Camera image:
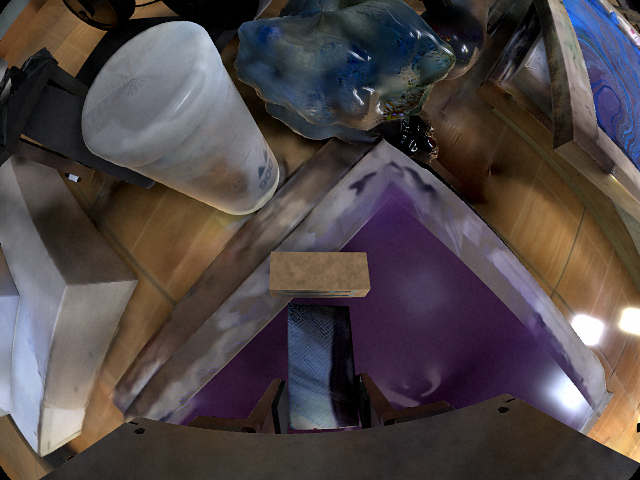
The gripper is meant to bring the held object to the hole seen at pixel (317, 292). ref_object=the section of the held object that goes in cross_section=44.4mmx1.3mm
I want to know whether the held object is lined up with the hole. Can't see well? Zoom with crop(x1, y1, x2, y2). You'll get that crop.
crop(210, 250, 440, 480)
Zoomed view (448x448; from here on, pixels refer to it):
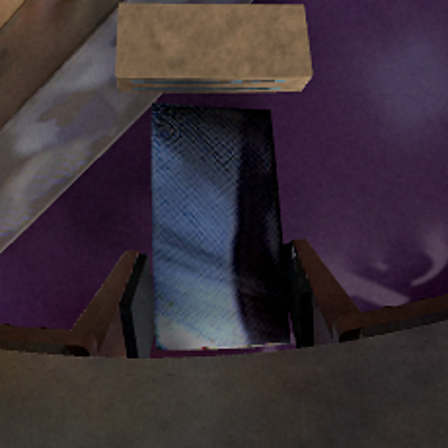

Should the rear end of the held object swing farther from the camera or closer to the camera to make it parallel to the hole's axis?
Farther

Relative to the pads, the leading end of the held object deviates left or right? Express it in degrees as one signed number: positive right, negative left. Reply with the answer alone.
1

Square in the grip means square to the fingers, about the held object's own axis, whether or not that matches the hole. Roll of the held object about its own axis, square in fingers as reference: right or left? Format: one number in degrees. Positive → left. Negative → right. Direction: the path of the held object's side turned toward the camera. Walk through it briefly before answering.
Across its leading end, its midline runs from (151, 102) to (270, 107)
Square in the fingers, that would run from (151, 109) to (271, 101)
So it's rolled about 11° right
Final answer: -11

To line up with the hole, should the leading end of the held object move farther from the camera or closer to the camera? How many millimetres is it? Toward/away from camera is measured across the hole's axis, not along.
Closer, 17.0 mm

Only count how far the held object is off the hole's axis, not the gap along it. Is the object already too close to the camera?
No

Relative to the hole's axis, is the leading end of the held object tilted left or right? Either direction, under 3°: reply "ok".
ok

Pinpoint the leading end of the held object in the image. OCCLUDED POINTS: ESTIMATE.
(211, 105)

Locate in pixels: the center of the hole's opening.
(209, 82)

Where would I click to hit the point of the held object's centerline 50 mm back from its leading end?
(218, 236)

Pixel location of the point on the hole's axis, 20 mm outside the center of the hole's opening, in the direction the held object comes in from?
(211, 139)

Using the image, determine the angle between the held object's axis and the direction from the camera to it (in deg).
59°

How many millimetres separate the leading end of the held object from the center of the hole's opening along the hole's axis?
3.3 mm

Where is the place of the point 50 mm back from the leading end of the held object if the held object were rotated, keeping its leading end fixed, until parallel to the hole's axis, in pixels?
(217, 242)

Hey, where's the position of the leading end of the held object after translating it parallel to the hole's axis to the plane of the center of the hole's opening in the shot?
(211, 97)
